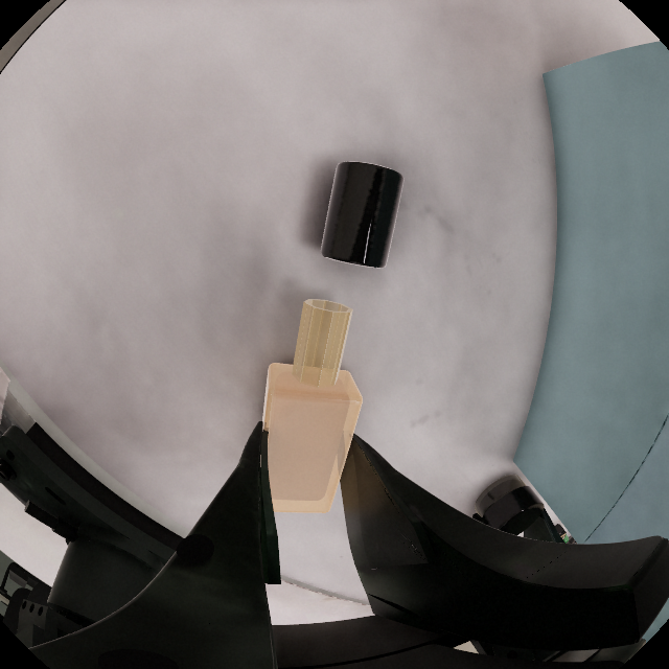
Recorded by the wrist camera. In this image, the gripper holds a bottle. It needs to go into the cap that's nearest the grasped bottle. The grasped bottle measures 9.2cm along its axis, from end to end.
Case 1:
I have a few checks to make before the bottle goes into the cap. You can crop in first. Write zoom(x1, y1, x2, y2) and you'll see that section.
zoom(220, 210, 490, 480)
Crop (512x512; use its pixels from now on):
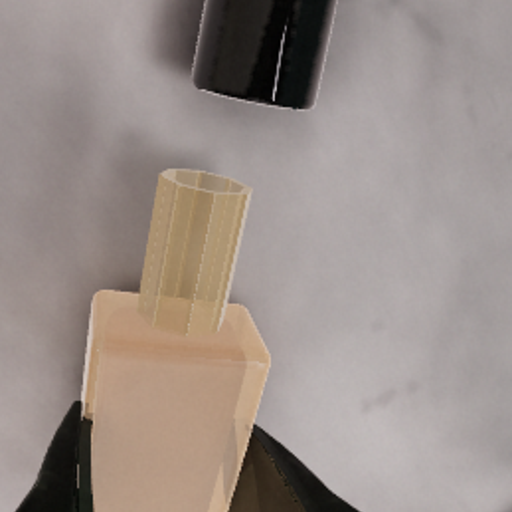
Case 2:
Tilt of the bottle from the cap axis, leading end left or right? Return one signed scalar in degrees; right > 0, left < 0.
0.6
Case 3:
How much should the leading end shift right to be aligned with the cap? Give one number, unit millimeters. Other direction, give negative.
4.9
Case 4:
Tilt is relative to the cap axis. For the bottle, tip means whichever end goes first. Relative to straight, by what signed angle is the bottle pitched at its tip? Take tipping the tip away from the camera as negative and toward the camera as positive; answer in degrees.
-2.7°
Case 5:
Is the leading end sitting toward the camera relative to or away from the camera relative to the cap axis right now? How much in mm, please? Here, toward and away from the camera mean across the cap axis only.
Can't tell exactly from this view: probably between 12.0 mm toward and 2.0 mm away. A closer look or another angle would help.
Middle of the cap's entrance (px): (252, 96)
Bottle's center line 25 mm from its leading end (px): (181, 309)
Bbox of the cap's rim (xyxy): [199, 85, 304, 109]
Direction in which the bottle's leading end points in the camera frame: [0.19, -0.93, -0.30]
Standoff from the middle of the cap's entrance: 15.9 mm
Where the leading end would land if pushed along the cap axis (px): (223, 91)
